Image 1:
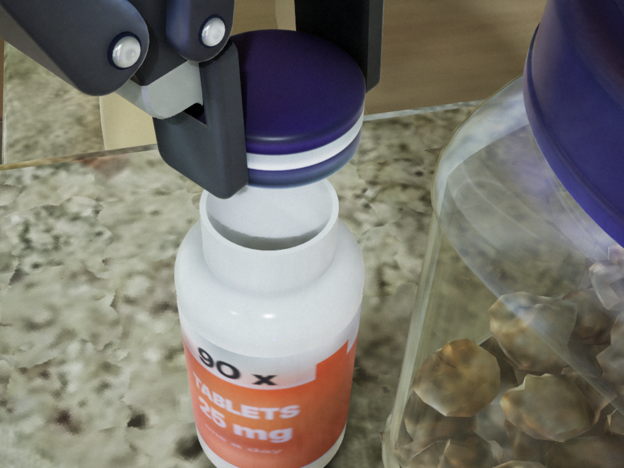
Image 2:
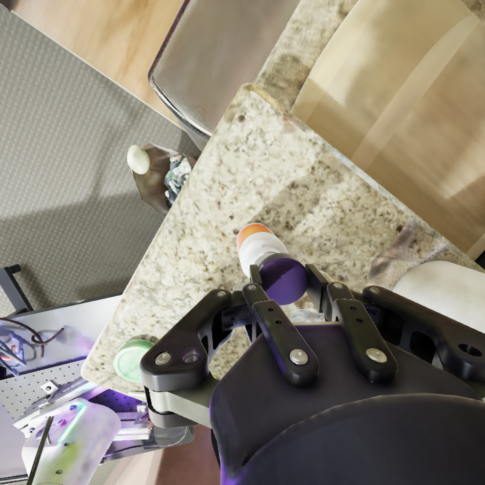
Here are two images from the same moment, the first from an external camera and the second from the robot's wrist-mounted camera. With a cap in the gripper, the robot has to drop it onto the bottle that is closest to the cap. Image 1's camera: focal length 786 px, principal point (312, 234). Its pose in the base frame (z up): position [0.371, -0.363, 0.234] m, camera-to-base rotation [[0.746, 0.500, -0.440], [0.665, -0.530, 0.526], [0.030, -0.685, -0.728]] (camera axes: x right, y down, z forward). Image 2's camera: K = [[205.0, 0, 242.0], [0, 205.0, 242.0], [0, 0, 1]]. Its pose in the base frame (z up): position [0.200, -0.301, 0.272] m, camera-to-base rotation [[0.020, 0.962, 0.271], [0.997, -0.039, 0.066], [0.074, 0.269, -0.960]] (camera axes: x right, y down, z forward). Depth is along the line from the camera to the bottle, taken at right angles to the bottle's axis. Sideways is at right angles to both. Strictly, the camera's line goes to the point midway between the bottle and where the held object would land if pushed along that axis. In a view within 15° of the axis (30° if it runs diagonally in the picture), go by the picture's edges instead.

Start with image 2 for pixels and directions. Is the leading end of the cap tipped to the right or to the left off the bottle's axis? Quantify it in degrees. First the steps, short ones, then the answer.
Leading end at (279, 275)
10 mm back along its center line: (282, 280)
If it were straight, that would be at (282, 280)
The difference has a component of 0.3 px to the left
At about 1.28 px/mm, that's 0.3 / 1.28 = 0.2 mm
Its back end leans asin(0.2 / 10) = 1° that way, so its leading end points to the right
So: right, 1 degree
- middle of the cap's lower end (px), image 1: (275, 130)
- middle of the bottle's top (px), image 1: (269, 203)
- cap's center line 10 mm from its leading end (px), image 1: (274, 95)
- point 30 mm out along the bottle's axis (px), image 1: (268, 104)
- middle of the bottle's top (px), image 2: (269, 269)
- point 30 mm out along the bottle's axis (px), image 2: (277, 284)
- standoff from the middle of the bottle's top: 19.0 mm
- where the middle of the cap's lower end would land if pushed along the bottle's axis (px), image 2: (274, 266)
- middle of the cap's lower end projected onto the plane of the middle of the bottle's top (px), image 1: (275, 189)
